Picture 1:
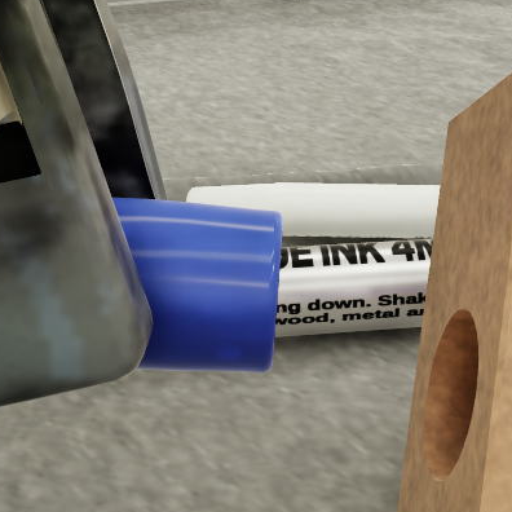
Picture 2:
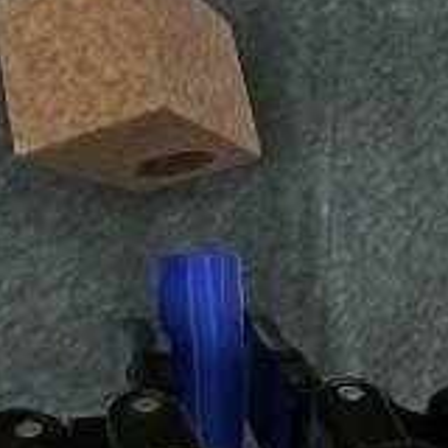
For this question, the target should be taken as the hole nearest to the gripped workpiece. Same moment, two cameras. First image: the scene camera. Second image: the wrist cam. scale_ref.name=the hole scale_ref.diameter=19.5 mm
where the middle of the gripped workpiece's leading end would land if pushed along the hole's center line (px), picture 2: (177,153)
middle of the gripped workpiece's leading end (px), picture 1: (278,292)
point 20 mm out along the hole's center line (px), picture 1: (274,368)
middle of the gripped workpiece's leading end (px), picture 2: (197,253)
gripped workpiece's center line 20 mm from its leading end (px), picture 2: (201,350)
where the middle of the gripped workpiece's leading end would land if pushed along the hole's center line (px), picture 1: (470,323)
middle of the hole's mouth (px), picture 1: (449,394)
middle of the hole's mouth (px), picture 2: (172,165)
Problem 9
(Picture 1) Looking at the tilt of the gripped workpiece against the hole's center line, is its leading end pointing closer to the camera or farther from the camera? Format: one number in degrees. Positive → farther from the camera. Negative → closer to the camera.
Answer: -10
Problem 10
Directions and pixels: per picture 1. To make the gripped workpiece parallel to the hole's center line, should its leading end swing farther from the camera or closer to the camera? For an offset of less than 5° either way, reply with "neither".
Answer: farther
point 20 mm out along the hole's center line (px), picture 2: (189,253)
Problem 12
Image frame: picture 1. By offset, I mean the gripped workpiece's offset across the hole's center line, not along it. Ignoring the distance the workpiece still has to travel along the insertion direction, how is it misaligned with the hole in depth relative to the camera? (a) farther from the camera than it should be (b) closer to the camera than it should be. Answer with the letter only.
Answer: b
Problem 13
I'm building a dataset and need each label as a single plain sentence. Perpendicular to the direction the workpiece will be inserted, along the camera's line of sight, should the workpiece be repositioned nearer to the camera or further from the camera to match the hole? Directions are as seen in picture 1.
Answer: It should be repositioned further from the camera.
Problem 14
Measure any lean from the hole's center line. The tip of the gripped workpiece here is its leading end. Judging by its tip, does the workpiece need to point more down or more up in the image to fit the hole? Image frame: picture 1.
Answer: down
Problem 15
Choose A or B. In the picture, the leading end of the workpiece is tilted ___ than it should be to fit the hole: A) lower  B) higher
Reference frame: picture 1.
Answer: B
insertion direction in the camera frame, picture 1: [0.93, 0.18, 0.33]
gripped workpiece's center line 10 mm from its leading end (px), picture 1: (181,286)
